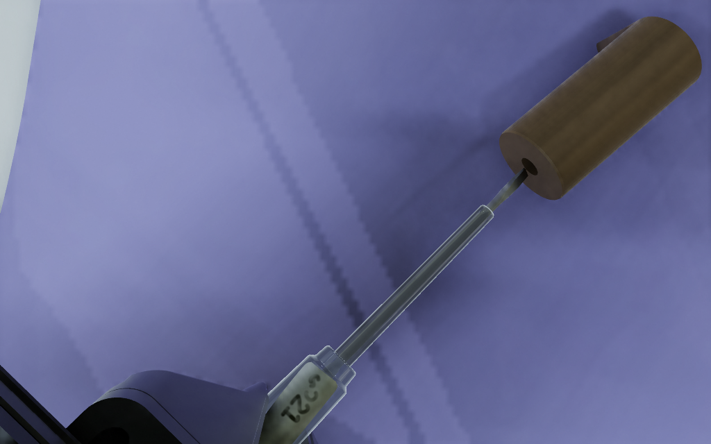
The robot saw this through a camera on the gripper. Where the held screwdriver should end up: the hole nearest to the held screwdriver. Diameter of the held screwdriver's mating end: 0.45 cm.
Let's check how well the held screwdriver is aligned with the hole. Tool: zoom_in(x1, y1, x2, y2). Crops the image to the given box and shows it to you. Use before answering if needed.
zoom_in(430, 150, 580, 300)
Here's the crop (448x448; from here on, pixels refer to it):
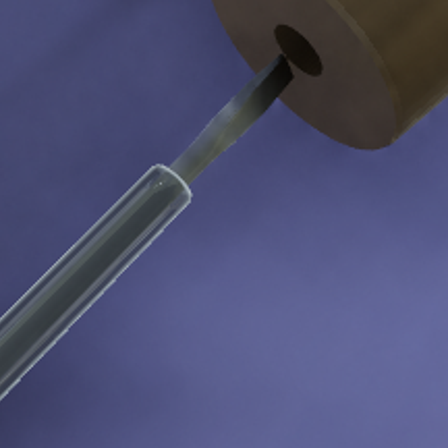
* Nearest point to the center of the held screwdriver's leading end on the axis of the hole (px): (272, 72)
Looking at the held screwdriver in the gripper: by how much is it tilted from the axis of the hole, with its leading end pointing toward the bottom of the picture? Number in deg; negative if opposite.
-5
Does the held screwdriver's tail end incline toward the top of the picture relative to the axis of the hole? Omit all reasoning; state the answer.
No
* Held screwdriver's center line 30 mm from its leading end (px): (46, 311)
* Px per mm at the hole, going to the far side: 4.6
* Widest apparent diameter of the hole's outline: 66 px
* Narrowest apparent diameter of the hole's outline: 26 px
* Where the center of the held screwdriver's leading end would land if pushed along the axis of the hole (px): (313, 43)
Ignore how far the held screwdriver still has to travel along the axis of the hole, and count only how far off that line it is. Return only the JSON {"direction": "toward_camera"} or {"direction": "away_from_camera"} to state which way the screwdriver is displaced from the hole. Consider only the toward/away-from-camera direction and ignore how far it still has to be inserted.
{"direction": "toward_camera"}
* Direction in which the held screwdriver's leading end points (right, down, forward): [0.71, -0.69, 0.16]
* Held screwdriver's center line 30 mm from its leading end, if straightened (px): (24, 287)
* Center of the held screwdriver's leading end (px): (287, 65)
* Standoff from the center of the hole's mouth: 3.1 mm
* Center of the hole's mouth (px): (298, 50)
